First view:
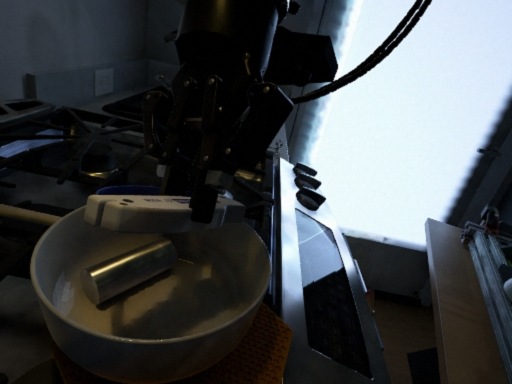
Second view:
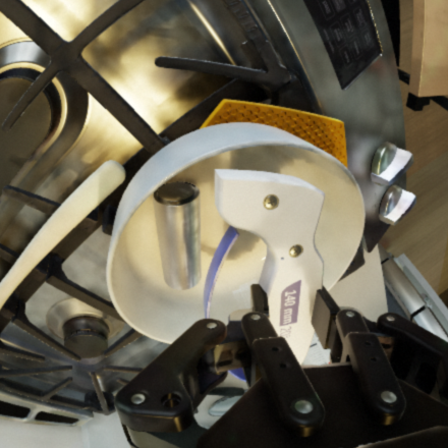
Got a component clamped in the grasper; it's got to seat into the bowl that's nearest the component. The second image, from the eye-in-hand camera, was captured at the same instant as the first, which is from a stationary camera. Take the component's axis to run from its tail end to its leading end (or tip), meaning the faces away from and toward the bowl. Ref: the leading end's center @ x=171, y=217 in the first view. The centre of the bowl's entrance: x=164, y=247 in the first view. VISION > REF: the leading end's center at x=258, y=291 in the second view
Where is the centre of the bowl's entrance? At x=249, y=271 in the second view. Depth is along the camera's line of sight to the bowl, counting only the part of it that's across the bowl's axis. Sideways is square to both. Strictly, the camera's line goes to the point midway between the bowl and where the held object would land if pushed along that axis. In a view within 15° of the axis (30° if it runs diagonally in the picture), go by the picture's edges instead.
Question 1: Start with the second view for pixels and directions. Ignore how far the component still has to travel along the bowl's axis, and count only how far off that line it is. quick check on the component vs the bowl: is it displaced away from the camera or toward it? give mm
toward the camera, 8.6 mm
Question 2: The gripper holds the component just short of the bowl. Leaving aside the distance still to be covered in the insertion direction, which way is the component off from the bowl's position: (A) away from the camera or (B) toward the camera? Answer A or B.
B
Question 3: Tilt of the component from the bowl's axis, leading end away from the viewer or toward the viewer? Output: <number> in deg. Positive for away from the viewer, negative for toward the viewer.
18
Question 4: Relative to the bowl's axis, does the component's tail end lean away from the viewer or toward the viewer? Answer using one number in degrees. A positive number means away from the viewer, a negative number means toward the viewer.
-18
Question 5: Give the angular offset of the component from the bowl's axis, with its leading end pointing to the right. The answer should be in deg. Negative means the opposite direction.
1
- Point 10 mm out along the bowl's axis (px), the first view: x=165, y=236
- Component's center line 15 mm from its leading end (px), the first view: x=175, y=199
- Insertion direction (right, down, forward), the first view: [-0.20, 0.88, 0.42]
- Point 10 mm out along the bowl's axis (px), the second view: x=255, y=282
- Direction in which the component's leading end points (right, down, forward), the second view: [-0.17, -0.54, 0.83]
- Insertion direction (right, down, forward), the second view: [-0.30, -0.73, 0.62]
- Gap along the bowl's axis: 23.1 mm
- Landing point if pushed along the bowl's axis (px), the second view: x=244, y=264
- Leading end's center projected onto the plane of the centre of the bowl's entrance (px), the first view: x=168, y=241
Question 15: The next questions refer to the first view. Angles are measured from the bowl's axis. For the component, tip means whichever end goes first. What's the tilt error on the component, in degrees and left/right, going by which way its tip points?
7° left
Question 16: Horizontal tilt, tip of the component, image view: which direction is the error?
Left
